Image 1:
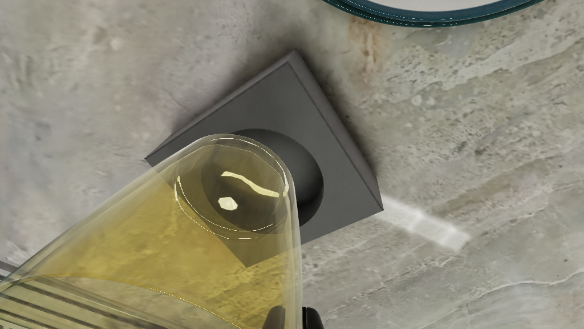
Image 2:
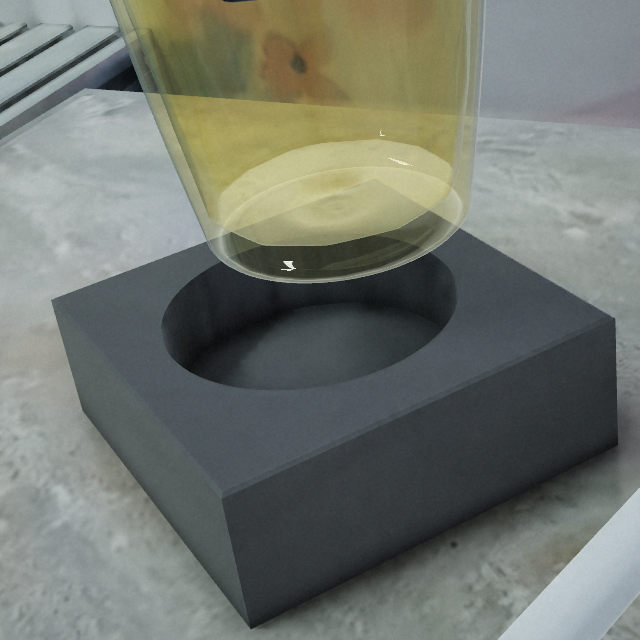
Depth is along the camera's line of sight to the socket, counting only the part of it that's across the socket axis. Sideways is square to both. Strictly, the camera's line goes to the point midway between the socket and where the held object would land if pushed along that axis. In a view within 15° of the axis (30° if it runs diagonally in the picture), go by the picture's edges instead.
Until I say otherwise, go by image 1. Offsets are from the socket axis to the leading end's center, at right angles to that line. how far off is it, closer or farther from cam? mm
closer, 4.1 mm

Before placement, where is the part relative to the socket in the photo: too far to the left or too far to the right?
It's too far to the left.
